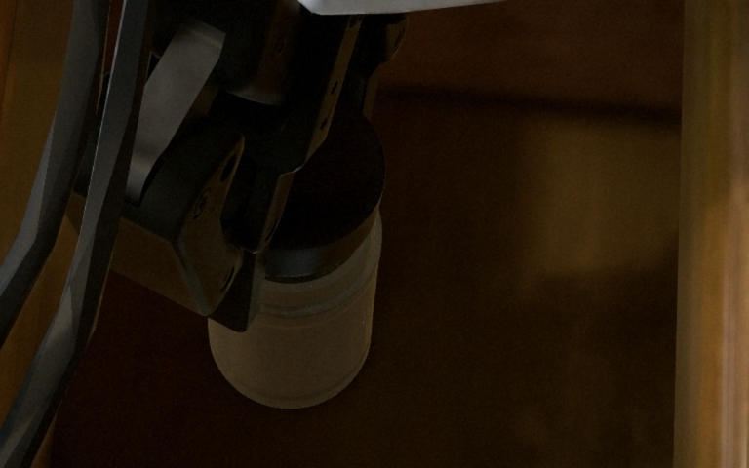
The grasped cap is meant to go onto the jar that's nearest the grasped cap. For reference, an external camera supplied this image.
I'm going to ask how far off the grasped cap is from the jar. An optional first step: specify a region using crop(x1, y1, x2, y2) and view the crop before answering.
crop(60, 10, 460, 410)
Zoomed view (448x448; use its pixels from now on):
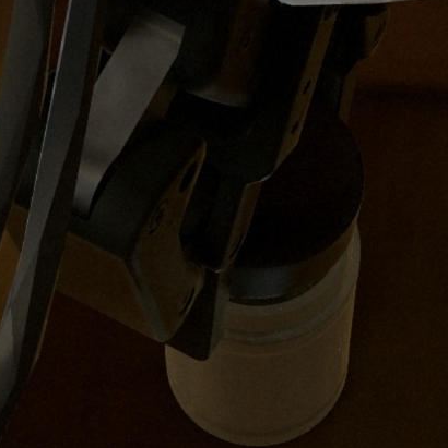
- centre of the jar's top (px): [257, 224]
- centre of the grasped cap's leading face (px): [244, 201]
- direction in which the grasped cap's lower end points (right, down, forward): [-0.14, 0.52, 0.84]
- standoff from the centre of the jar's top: 9.6 mm
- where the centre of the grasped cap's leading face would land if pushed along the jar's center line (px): [244, 219]
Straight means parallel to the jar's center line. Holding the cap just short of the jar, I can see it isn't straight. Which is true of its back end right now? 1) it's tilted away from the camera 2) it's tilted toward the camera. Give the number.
1
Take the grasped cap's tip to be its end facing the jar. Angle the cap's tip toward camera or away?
away
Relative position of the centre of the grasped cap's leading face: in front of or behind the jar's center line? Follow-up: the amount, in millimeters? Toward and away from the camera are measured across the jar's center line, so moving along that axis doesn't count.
behind, 1.2 mm
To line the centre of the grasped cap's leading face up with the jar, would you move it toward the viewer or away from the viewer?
toward
